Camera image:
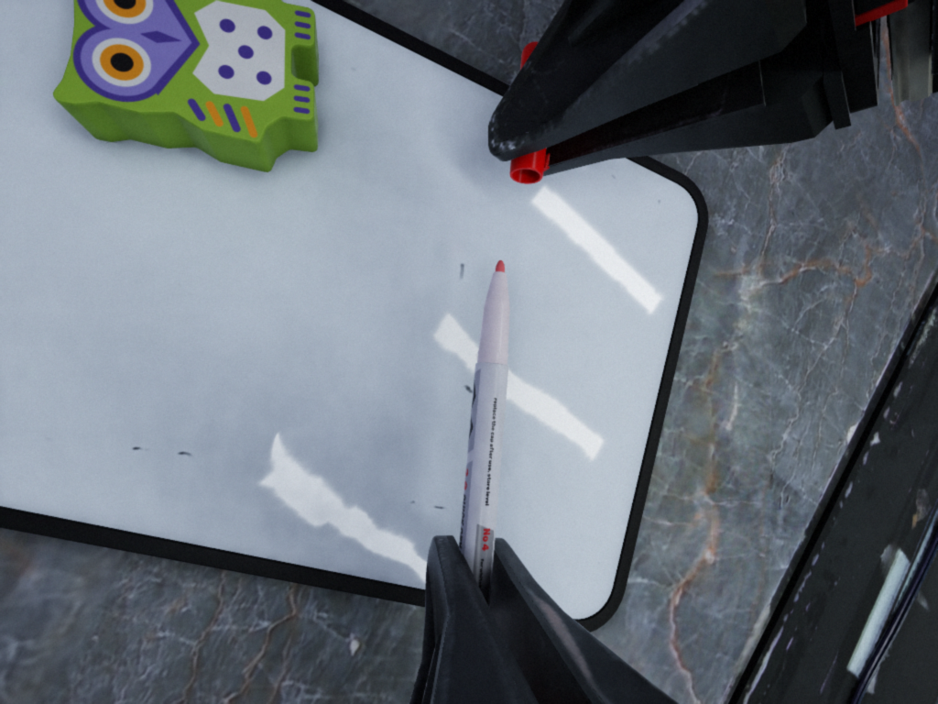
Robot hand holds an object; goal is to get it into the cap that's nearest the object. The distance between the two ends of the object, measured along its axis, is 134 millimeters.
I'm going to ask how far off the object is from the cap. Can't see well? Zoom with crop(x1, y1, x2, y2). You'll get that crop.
crop(340, 130, 620, 410)
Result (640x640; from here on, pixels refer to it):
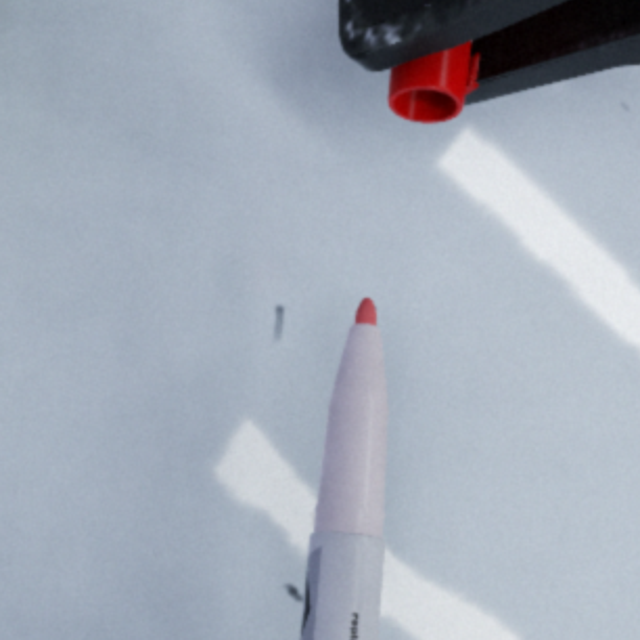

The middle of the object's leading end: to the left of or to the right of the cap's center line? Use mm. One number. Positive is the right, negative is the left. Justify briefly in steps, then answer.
Leading end at (367, 298), cap at (425, 105)
Gap along the axis ≈ 27.8 mm
Pushed straight in, it lands at (389, 103)
Its miss has a component of 35.8 px to the left
Scale that way ≈ 7.24 px/mm
Offset = 35.8 / 7.24 = 4.9 mm
Answer: -4.9

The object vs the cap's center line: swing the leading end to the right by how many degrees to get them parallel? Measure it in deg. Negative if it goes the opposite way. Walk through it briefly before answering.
Leading end at (367, 298)
30 mm back along its center line: (349, 516)
If it were straight, that would be at (343, 517)
The difference has a component of 6.3 px to the right
At about 7.52 px/mm, that's 6.3 / 7.52 = 0.8 mm
Its rear end leans asin(0.8 / 30) = 2° that way, so its leading end points to the left
Answer: 2

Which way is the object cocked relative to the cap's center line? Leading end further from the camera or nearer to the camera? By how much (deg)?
3° further
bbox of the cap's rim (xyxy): [393, 89, 457, 120]
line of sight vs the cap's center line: 63°
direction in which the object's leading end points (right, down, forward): [0.09, -0.99, 0.13]
